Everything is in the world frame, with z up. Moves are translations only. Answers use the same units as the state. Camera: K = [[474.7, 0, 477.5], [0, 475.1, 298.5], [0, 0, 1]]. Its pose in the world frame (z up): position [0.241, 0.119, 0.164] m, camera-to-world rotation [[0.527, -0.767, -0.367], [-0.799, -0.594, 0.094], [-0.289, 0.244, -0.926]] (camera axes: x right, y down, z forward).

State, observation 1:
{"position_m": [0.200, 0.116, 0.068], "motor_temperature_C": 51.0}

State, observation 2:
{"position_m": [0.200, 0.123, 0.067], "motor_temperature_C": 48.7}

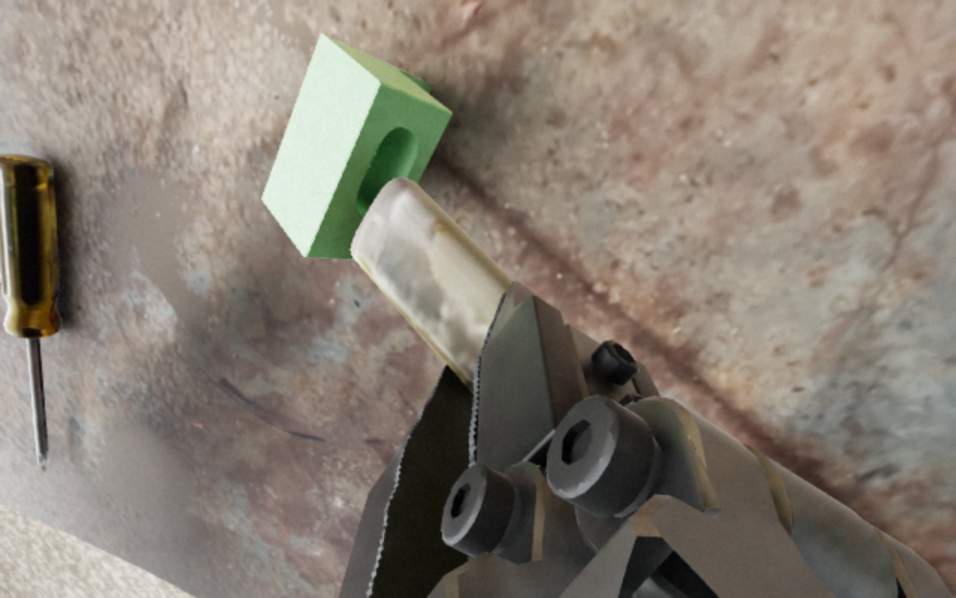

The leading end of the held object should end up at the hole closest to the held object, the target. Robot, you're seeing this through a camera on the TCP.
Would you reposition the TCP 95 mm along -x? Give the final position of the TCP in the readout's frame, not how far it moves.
[0.105, 0.123, 0.067]

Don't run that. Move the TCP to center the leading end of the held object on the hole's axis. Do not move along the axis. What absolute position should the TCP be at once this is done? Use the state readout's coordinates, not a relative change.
[0.206, 0.120, 0.061]

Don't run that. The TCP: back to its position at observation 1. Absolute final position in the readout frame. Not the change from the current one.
[0.200, 0.116, 0.068]
